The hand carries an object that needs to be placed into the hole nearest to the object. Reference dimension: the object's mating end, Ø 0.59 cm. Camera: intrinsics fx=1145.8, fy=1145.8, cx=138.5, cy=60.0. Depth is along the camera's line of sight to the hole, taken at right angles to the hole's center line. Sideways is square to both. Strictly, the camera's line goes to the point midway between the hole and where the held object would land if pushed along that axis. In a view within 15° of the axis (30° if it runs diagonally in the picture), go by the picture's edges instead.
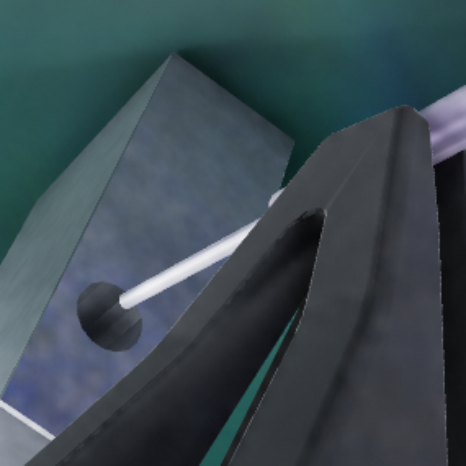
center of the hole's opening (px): [109, 316]
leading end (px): [124, 302]
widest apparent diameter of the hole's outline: 76 px
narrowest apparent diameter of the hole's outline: 58 px
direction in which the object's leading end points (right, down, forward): [-0.57, 0.45, 0.69]
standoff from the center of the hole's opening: 9.8 mm
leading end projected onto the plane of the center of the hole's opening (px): [92, 329]
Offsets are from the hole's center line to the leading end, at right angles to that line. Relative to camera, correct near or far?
Far
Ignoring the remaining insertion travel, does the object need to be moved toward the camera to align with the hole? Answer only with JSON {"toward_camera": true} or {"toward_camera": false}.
{"toward_camera": false}
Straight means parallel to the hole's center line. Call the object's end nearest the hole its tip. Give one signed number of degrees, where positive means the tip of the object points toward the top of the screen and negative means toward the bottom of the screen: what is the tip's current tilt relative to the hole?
8
